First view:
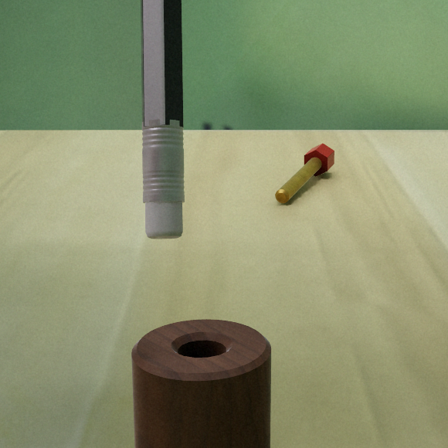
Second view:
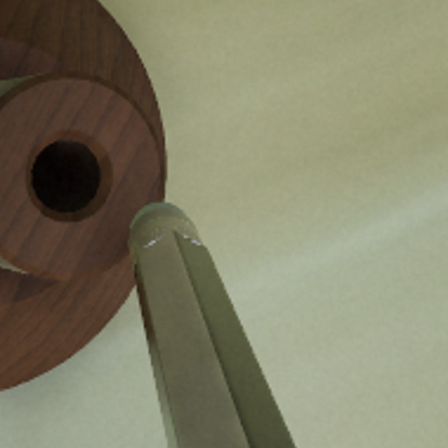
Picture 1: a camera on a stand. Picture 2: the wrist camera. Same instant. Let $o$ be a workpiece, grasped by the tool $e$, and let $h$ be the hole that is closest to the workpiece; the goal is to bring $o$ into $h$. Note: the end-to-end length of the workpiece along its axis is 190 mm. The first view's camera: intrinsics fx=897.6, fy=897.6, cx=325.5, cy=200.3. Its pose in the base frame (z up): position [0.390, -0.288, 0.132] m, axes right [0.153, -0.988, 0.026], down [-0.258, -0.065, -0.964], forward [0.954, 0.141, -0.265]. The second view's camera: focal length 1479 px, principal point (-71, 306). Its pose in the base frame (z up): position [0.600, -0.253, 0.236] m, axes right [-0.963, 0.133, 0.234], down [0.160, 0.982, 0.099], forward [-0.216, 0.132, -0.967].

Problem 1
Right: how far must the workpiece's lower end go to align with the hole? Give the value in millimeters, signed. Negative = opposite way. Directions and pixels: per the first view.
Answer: 6.5
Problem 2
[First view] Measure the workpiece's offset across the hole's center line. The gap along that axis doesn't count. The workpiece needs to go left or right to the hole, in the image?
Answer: Right
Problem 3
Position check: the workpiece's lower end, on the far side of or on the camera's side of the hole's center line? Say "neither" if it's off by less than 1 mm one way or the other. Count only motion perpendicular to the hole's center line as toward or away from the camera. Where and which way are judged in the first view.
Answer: neither
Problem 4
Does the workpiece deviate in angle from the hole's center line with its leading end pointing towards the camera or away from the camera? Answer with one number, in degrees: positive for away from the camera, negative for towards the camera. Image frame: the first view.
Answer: -20.4
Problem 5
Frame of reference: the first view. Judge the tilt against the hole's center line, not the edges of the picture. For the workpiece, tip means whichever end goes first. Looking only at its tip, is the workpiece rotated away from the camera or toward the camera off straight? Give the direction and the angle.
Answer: Toward the camera, 20.4°
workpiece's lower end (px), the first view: (164, 238)
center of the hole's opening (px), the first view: (201, 344)
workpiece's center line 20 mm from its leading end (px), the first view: (162, 128)
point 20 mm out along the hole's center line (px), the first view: (200, 243)
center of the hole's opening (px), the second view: (69, 176)
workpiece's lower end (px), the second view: (159, 229)
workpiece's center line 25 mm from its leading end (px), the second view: (176, 282)
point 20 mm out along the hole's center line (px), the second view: (127, 179)
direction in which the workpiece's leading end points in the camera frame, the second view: [0.09, -0.25, 0.96]
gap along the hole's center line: 21.2 mm
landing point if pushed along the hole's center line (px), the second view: (94, 221)
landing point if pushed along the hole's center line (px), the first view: (166, 347)
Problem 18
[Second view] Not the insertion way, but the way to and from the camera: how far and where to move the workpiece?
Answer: 3.8 mm closer to the camera
